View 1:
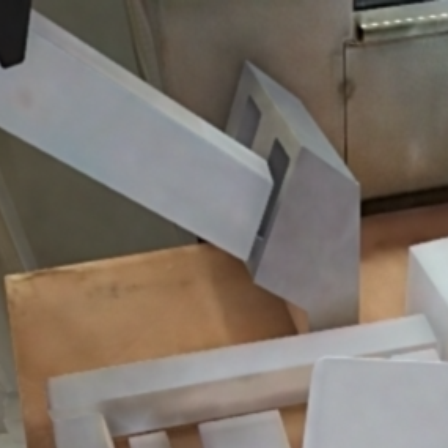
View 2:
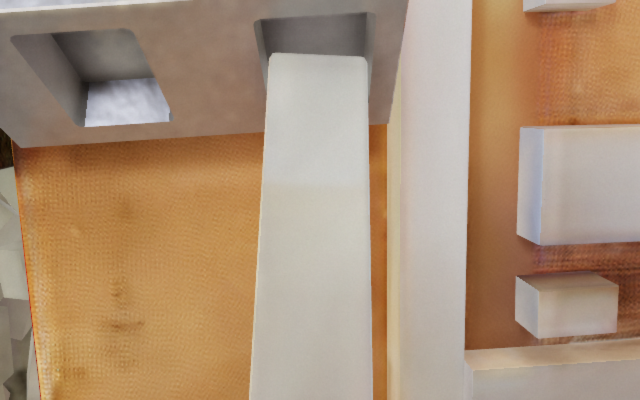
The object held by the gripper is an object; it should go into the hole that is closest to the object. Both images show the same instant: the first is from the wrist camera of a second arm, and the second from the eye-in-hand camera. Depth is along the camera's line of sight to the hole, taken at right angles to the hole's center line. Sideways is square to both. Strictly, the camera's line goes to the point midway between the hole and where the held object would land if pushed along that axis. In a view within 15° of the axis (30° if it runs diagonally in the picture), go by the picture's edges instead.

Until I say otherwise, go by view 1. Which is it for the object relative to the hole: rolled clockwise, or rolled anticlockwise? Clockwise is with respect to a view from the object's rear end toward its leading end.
Clockwise

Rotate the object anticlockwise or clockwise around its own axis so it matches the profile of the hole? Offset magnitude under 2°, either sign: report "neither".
Anticlockwise

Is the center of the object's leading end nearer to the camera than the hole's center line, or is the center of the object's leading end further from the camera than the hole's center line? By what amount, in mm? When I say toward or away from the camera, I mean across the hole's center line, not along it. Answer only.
Further, 3.2 mm

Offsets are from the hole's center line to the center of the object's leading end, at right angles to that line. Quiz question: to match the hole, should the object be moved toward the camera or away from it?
Toward it

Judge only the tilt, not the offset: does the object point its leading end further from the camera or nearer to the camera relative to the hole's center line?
Nearer

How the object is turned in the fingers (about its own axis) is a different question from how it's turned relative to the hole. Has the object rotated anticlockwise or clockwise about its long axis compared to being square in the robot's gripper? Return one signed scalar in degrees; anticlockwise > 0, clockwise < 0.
-1.4
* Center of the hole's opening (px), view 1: (266, 196)
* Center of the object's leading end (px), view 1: (257, 213)
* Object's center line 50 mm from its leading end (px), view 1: (179, 167)
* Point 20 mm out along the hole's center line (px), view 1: (237, 178)
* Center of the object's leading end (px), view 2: (315, 92)
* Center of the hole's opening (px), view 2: (317, 69)
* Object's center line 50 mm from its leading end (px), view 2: (312, 235)
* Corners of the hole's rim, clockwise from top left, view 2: (252, 19), (377, 11), (368, 108), (270, 114)
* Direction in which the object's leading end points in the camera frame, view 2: [0.02, -0.93, 0.38]
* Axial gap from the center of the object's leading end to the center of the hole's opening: 1.7 mm
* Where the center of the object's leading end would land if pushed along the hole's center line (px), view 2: (315, 88)
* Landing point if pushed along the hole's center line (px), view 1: (259, 214)

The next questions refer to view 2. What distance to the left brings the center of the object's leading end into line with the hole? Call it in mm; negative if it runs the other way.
-1.1

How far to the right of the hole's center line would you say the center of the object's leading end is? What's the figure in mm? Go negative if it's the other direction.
-1.1

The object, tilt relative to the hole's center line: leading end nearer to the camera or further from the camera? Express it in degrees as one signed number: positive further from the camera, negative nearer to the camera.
-1.2

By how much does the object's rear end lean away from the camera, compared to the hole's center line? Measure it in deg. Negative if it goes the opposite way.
+1.2
